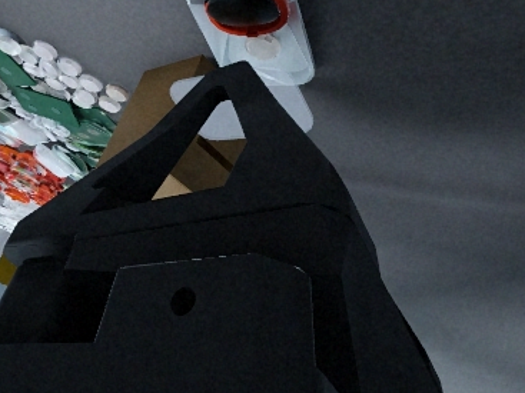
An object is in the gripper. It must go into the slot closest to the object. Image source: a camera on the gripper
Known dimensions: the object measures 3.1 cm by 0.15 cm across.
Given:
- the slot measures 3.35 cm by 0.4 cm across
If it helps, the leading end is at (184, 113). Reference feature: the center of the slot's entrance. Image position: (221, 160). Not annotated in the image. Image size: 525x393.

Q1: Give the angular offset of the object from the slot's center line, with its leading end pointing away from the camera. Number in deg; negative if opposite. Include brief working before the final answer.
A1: Leading end at (184, 113)
30 mm back along its center line: (254, 104)
If it were straight, that would be at (248, 103)
The difference has a component of 6.2 px away from the camera
At about 1.71 px/mm, that's 6.2 / 1.71 = 3.6 mm
Its back end leans asin(3.6 / 30) = 7° that way, so its leading end points toward the camera
Answer: -7
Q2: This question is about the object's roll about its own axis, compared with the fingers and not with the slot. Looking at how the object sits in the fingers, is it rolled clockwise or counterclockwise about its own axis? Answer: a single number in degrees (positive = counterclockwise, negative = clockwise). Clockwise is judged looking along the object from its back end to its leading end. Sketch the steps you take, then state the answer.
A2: Across its leading end, its midline runs from (167, 90) to (200, 135)
Square in the fingers, that would run from (167, 89) to (199, 135)
So it's rolled about 2° counterclockwise
Answer: 2
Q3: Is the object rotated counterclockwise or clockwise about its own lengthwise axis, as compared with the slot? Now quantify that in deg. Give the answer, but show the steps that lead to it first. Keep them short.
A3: Across its leading end, its midline runs from (167, 90) to (200, 135)
Matched to the slot, that would run from (165, 93) to (201, 132)
So it's rolled about 7° clockwise
Answer: clockwise, 7 deg
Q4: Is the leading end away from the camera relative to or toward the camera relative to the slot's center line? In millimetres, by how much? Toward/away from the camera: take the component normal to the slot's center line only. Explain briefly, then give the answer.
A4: Leading end at (184, 113), slot at (221, 160)
Gap along the axis ≈ 1.1 mm
Pushed straight in, it lands at (182, 113)
Its miss has a component of 34.3 px toward the camera
Scale that way ≈ 1.66 px/mm
Offset = 34.3 / 1.66 = 20.7 mm
Answer: toward, 20.7 mm
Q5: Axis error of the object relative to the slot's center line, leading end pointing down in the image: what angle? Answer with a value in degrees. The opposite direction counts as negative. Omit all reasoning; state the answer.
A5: -1
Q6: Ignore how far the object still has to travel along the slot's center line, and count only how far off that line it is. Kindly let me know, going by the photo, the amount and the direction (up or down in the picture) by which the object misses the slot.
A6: Up, 19.9 mm
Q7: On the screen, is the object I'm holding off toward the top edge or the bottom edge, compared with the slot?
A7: top
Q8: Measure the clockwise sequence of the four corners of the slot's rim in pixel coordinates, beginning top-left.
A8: (199, 133), (244, 176), (242, 184), (196, 142)
